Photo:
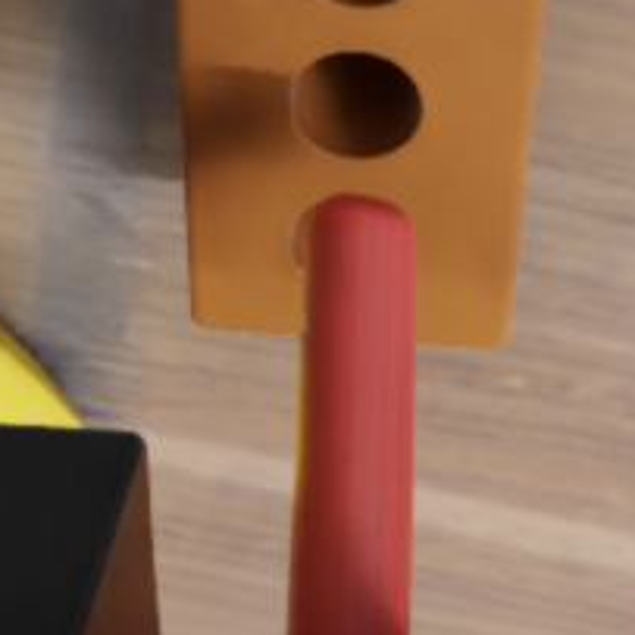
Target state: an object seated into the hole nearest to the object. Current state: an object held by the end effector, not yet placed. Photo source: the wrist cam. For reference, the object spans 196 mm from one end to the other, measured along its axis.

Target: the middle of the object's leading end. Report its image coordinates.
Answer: (361, 205)

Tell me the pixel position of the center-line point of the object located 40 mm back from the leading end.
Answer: (325, 511)

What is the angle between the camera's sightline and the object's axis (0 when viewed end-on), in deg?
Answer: 60.5 degrees

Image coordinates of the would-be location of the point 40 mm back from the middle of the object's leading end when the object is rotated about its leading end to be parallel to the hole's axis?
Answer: (342, 449)

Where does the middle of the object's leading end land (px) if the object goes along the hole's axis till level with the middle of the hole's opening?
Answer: (369, 108)

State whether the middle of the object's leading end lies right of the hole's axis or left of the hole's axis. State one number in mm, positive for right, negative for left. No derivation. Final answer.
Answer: 2

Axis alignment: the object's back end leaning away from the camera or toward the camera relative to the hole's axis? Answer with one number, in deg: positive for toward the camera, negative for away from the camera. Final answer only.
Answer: -19.7

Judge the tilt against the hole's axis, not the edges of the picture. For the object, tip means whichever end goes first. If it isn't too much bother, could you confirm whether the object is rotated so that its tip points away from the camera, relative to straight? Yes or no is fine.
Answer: No

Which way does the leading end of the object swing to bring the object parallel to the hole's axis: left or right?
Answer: Left

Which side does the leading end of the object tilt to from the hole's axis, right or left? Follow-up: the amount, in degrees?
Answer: Right, 1.7 degrees

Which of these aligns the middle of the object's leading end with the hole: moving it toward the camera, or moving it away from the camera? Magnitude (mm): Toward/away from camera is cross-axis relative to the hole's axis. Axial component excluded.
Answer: 0 mm
